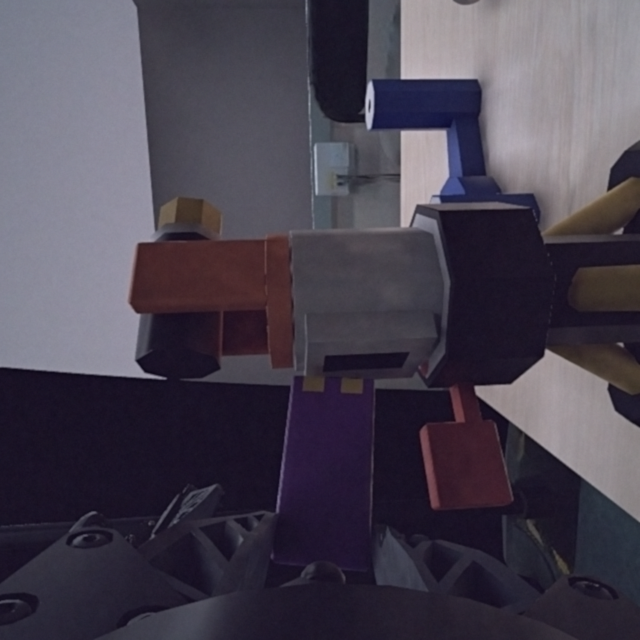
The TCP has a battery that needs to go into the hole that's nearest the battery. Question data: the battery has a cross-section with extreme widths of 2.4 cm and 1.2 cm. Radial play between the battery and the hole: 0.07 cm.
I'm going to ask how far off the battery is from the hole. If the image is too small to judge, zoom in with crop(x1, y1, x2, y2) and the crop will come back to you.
crop(150, 280, 500, 630)
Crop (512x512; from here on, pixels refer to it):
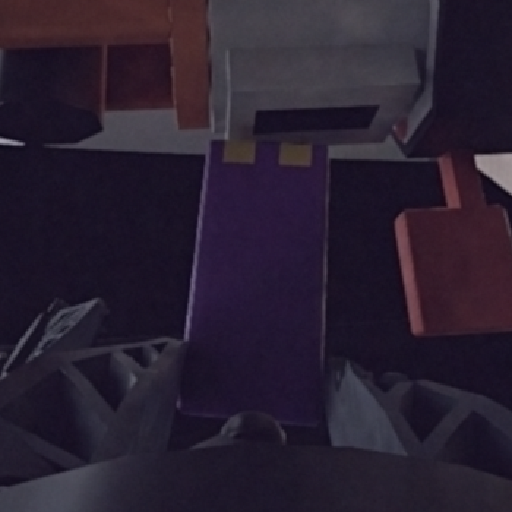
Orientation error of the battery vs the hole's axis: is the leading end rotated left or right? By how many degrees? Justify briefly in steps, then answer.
Leading end at (270, 150)
30 mm back along its center line: (258, 304)
If it were straight, that would be at (283, 304)
The difference has a component of 23.8 px left
At about 5.42 px/mm, that's 23.8 / 5.42 = 4.4 mm
Its back end leans asin(4.4 / 30) = 8° that way, so its leading end points right
Answer: Right, 8°
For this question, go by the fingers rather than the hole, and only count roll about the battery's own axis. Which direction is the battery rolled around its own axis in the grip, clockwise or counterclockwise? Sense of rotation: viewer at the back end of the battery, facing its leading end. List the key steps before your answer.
Across its leading end, its midline runs from (212, 148) to (329, 153)
Square in the fingers, that would run from (211, 145) to (328, 156)
So it's rolled about 8° counterclockwise
Answer: Counterclockwise
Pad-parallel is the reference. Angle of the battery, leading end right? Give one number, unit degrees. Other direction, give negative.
0
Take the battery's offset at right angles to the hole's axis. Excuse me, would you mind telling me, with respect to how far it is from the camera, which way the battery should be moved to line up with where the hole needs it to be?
Nearer the camera
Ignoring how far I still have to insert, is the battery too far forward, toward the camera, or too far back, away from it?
It's too far back.
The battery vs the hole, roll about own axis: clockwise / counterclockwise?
Counterclockwise
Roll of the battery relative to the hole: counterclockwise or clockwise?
Counterclockwise
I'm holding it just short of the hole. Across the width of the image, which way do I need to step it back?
To the right.
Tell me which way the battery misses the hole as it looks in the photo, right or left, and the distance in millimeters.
Left, 9.8 millimeters
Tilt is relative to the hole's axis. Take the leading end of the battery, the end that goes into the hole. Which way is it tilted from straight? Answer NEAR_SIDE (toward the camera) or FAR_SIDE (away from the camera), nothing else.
FAR_SIDE
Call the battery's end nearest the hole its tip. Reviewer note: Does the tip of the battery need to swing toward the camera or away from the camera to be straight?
The tip needs to swing 2° toward the camera.
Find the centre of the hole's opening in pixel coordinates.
(315, 120)
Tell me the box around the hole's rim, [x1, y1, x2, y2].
[251, 104, 382, 135]
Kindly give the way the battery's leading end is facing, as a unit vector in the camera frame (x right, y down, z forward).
[0.08, -0.88, 0.47]
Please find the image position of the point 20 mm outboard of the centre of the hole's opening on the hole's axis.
(326, 216)
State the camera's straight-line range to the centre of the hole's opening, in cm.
14.4 cm
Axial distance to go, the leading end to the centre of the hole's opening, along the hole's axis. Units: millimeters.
5.2 mm
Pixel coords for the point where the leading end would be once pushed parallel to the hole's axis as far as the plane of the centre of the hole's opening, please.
(268, 127)
